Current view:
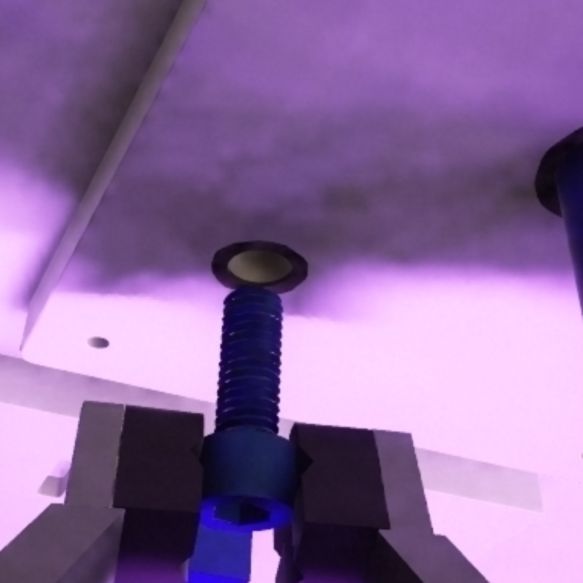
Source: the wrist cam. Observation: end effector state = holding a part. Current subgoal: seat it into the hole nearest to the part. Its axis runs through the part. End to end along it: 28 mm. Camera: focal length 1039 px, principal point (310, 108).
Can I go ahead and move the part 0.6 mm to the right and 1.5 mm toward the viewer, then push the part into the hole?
Not yet. Swing the part's back end 2° toward the viewer, pivoting on its leading end. Then make that move, and push it straight in.

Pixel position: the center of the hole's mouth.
(259, 269)

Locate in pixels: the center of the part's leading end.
(253, 302)

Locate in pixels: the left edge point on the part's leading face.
(223, 301)

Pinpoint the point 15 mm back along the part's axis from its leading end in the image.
(247, 408)

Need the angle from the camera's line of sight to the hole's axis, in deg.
56

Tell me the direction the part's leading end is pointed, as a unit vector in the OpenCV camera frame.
[0.01, -0.76, 0.65]

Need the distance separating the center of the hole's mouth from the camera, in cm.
14.3 cm

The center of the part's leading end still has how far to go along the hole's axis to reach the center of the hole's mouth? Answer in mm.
4.3 mm

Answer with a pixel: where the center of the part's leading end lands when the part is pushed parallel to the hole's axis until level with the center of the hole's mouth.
(254, 275)

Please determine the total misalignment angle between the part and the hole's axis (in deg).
2
